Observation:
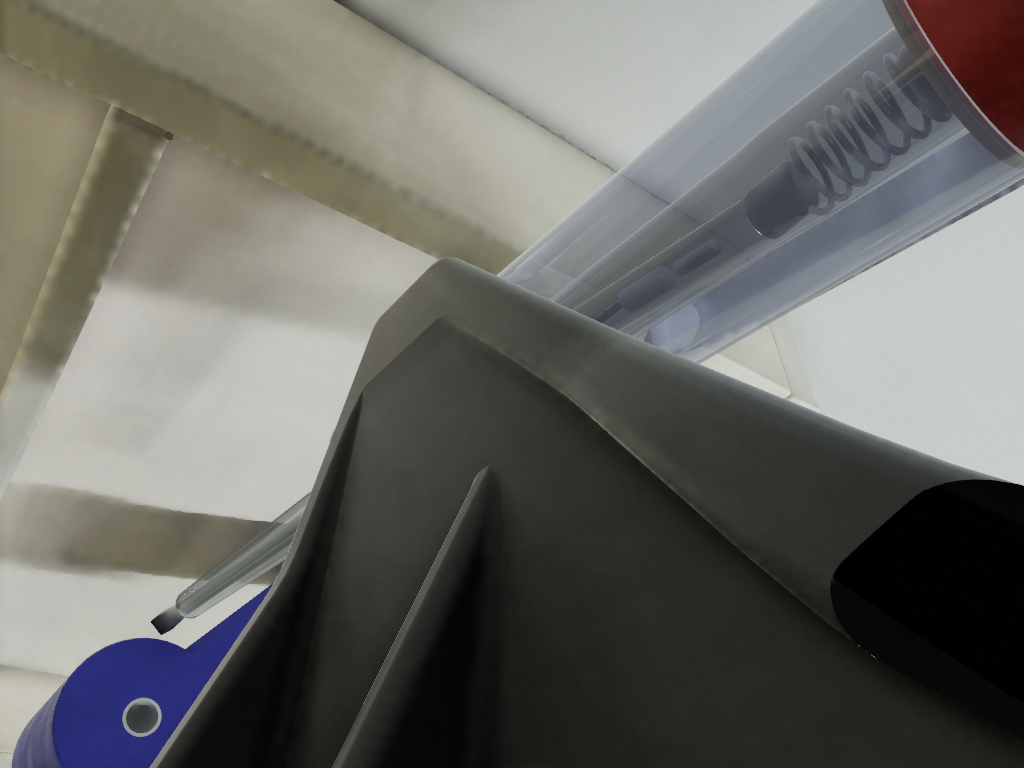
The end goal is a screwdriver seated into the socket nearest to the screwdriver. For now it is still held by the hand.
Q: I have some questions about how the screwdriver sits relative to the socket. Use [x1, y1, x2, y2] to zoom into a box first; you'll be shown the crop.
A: [30, 510, 270, 750]
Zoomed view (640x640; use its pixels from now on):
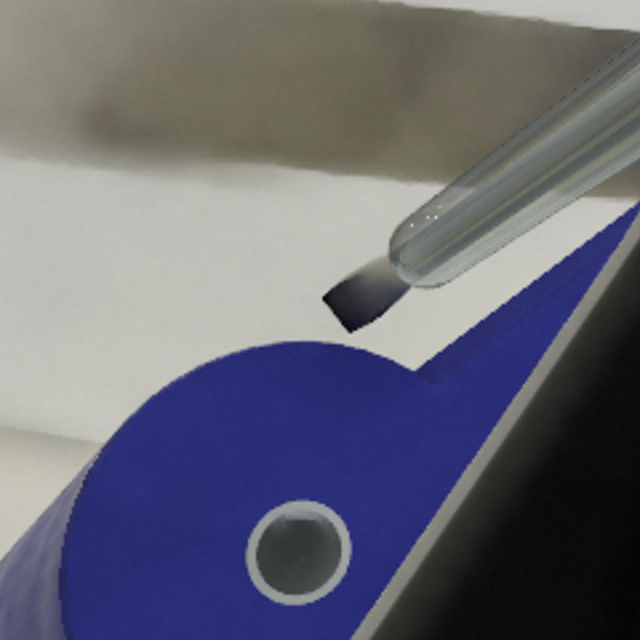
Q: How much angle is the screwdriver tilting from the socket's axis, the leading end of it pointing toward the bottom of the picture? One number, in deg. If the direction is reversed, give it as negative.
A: -4
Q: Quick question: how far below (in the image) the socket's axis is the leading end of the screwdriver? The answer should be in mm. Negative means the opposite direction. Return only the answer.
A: -8.3
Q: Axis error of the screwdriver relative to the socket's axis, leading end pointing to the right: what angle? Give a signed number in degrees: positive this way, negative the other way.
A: -2
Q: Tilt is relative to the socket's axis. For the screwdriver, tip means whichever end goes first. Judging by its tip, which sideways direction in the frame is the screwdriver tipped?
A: Left
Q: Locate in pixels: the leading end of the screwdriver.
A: (338, 313)
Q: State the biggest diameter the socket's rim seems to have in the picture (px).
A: 89 px
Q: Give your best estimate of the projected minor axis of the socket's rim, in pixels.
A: 82 px
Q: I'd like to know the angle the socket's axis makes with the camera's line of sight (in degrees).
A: 19°
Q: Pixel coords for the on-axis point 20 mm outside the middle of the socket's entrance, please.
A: (400, 470)
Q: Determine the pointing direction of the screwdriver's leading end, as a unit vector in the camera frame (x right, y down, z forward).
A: [-0.61, 0.43, 0.67]
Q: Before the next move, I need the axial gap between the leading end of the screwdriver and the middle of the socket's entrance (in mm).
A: 20.0 mm
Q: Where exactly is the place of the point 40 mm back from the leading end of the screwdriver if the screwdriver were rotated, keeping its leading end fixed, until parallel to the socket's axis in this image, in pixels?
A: (593, 59)
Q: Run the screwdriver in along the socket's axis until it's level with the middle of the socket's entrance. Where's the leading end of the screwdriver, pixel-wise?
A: (244, 407)
